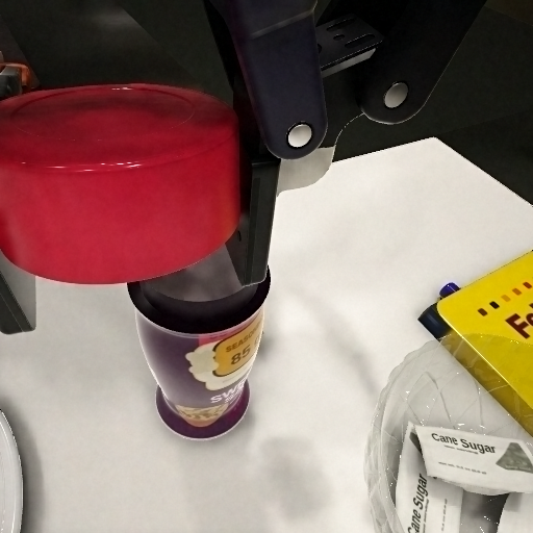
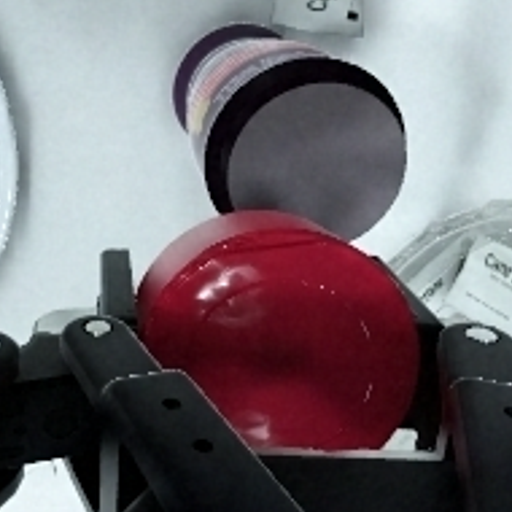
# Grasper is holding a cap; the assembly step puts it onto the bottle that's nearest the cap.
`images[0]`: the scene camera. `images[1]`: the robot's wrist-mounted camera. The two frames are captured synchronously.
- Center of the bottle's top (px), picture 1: x=199, y=251
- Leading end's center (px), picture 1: x=127, y=214
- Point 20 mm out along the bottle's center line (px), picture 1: x=198, y=205
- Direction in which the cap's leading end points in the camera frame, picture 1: [-0.04, 0.80, 0.60]
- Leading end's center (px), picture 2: x=251, y=331
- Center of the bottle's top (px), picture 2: x=316, y=171
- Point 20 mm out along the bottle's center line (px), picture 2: x=342, y=198
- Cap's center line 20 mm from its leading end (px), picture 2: x=276, y=366
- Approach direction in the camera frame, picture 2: [0.04, -0.39, 0.92]
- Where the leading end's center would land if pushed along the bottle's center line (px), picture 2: x=221, y=255
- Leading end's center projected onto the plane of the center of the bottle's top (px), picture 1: x=147, y=317
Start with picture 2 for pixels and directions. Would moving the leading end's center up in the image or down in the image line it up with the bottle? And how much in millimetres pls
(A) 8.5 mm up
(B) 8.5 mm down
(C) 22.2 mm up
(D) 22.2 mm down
C
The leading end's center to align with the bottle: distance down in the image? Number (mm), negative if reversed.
-22.2
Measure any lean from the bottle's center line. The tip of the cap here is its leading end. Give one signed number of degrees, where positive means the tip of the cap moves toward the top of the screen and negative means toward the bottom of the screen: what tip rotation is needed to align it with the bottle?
11
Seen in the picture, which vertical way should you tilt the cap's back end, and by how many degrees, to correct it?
Down, 11°
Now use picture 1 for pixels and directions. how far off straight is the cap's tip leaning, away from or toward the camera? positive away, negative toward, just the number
-11°
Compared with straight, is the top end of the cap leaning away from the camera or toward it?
Away
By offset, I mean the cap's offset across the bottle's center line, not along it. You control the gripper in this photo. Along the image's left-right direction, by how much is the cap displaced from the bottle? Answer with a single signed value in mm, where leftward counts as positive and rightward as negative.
+17.9 mm
